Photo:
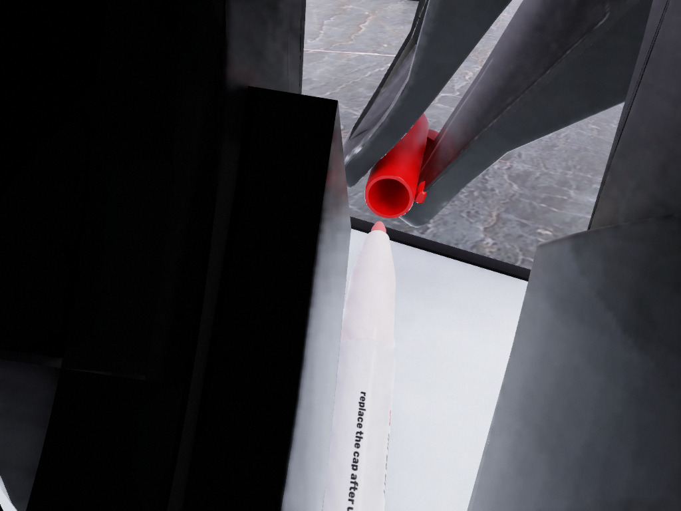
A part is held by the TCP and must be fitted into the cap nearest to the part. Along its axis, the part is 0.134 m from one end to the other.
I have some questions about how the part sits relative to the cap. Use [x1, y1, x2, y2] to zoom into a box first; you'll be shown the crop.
[260, 80, 520, 340]
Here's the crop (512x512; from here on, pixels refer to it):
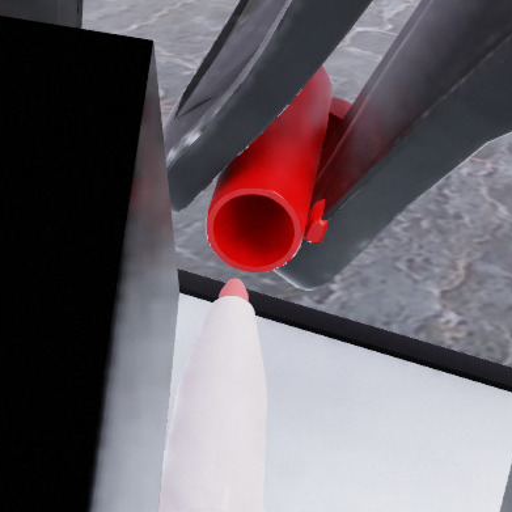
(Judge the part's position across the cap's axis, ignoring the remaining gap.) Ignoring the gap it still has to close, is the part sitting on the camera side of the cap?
Yes
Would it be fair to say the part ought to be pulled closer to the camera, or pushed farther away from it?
pushed
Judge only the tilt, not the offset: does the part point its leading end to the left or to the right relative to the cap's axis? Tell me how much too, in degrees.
left, 5°
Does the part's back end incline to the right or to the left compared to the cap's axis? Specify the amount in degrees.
right, 5°
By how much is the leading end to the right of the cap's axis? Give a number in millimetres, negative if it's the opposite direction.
0
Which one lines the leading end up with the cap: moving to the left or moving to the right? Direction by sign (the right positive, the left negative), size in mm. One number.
0
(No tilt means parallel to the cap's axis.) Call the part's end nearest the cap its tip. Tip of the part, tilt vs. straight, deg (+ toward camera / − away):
10°
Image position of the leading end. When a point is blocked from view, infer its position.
(235, 282)
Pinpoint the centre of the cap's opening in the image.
(253, 230)
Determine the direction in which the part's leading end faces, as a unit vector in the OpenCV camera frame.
[0.12, -0.69, 0.72]
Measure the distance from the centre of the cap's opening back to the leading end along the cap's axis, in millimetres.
14 mm
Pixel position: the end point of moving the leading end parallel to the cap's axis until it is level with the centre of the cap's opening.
(253, 216)
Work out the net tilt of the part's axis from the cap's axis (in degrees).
11°
